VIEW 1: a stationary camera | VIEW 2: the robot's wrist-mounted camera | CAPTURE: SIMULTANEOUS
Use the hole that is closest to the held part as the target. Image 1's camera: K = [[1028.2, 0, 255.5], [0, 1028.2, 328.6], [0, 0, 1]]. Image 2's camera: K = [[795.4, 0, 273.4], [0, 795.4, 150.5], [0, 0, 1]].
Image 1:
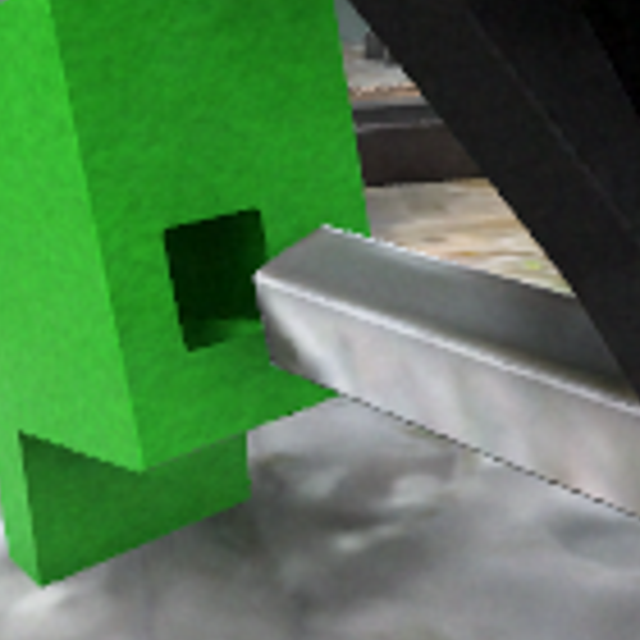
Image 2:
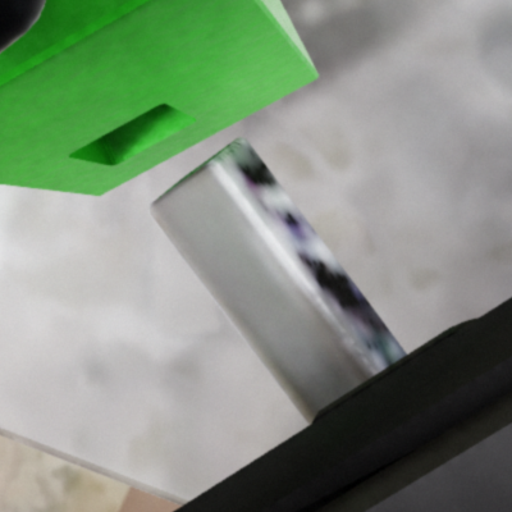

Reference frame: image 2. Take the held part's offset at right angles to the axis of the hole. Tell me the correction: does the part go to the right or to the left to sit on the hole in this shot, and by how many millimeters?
To the left, 6.1 millimeters
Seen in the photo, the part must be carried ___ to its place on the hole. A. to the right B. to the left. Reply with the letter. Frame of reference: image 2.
B
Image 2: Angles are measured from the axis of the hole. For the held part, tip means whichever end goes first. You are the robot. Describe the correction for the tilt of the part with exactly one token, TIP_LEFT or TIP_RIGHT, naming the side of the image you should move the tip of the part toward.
TIP_RIGHT
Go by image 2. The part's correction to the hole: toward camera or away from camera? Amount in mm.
Toward camera, 1.7 mm.
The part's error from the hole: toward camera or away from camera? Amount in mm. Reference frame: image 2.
Away from camera, 1.7 mm.
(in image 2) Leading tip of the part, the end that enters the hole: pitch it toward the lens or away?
Away
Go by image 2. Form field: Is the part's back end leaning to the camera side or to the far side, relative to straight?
The back end leans 14° to the far side.
